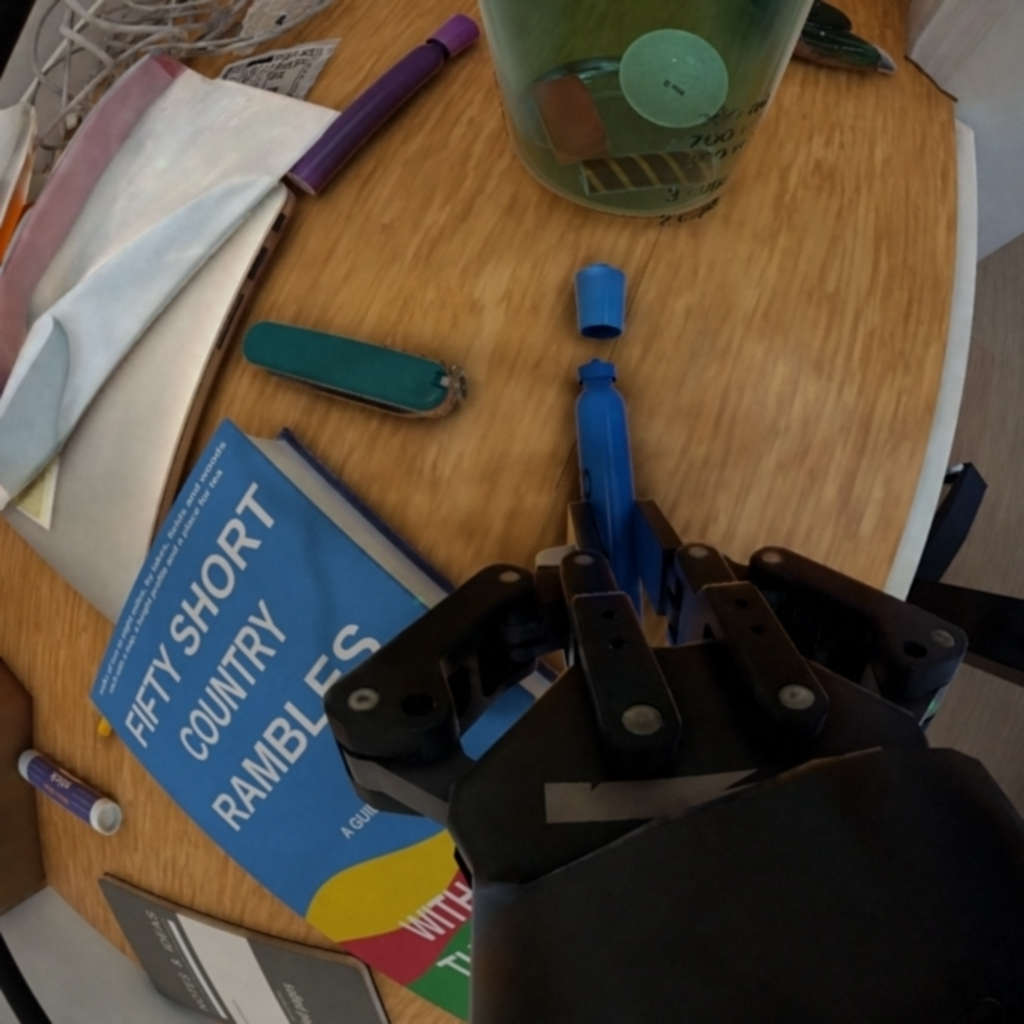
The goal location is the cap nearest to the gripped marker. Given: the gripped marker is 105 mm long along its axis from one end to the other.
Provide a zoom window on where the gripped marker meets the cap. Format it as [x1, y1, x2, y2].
[460, 310, 640, 490]
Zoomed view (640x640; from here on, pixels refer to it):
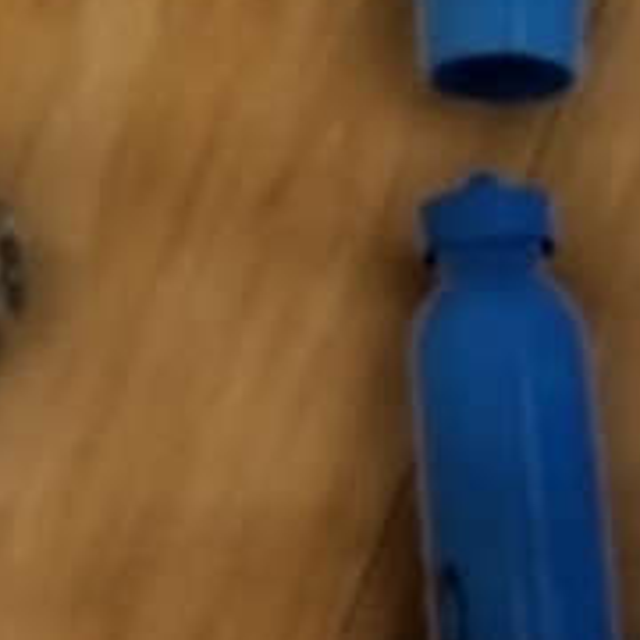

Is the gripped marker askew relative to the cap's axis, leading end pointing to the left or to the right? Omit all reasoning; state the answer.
Left
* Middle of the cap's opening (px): [502, 78]
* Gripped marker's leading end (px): [480, 170]
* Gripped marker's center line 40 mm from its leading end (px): [520, 585]
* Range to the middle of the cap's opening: 18.2 cm
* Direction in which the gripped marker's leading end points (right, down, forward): [-0.07, -1.00, 0.02]
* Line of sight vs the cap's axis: 70 degrees
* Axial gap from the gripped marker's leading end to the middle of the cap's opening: 9.5 mm
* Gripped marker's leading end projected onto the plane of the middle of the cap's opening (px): [480, 77]
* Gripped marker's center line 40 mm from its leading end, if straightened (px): [476, 586]
